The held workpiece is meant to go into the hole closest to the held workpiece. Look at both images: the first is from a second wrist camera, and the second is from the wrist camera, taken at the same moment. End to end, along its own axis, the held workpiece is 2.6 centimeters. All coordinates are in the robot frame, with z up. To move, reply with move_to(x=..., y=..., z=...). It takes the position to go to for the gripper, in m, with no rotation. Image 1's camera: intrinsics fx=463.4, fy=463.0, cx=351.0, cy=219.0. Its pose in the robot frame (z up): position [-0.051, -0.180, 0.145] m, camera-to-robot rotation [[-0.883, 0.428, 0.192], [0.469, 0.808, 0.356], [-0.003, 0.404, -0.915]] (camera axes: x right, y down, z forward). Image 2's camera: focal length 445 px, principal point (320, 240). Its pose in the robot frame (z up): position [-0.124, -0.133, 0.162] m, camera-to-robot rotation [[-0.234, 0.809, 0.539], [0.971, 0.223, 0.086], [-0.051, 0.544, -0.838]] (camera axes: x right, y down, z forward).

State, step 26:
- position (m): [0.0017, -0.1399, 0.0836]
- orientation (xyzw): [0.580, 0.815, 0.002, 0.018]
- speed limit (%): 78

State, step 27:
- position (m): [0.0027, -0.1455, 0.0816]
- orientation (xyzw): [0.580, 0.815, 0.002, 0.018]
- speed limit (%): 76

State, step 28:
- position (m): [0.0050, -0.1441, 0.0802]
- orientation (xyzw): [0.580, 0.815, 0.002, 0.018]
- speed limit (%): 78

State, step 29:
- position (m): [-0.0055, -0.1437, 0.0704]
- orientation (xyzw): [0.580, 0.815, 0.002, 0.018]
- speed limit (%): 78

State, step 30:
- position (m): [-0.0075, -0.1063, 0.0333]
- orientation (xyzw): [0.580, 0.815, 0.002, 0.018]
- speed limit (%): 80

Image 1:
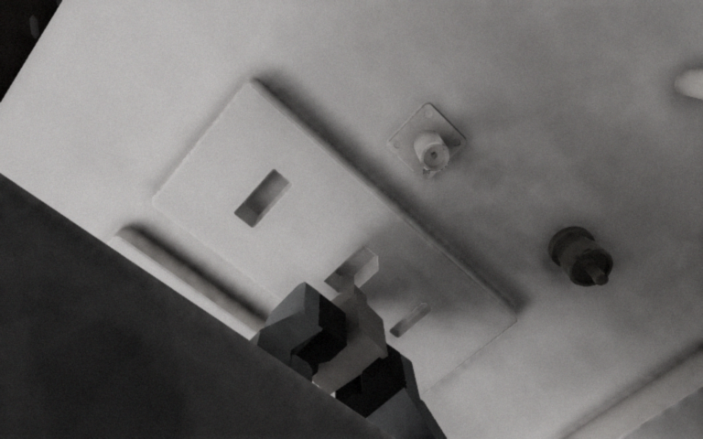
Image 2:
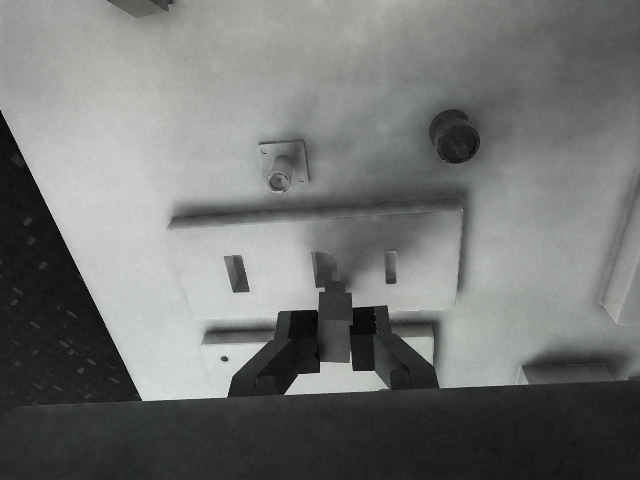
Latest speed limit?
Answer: 80%

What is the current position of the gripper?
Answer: [-0.0075, -0.1063, 0.0333]

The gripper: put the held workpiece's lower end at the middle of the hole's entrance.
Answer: move_to(x=-0.0148, y=-0.1121, z=0.0266)

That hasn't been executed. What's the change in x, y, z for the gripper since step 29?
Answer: [-0.0020, 0.0374, -0.0371]
